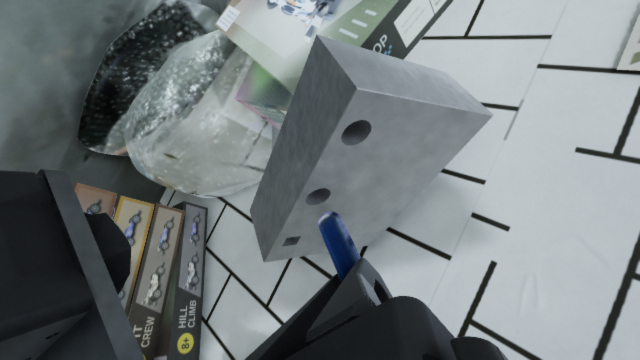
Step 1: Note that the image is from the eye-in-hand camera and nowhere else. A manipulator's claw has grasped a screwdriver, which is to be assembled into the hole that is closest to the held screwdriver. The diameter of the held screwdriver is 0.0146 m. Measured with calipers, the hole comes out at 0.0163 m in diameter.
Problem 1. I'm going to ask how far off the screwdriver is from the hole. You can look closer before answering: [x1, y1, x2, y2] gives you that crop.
[250, 180, 370, 300]
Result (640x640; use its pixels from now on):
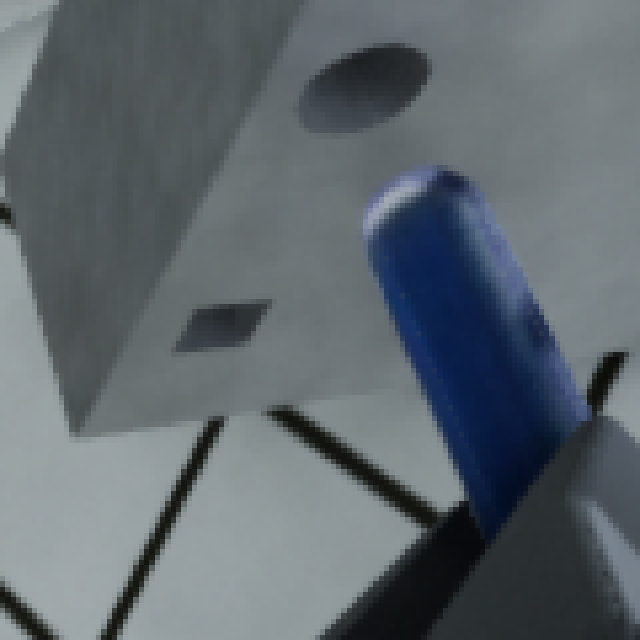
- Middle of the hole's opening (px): (363, 91)
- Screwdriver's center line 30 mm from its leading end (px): (518, 432)
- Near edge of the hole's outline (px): (347, 55)
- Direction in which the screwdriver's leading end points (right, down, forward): [-0.35, -0.73, 0.58]
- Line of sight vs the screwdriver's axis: 61°
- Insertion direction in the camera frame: [-0.35, -0.74, 0.57]
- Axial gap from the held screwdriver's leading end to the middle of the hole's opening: 12 mm
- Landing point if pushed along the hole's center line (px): (368, 99)
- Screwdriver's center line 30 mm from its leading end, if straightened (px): (519, 434)
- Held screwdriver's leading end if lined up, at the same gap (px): (403, 179)
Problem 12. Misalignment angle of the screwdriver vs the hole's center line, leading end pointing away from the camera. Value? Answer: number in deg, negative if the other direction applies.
1
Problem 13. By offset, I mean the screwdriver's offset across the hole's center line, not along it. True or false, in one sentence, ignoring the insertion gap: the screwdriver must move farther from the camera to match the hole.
False, it must not move farther from the camera.
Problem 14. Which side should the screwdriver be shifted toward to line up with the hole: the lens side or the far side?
the lens side
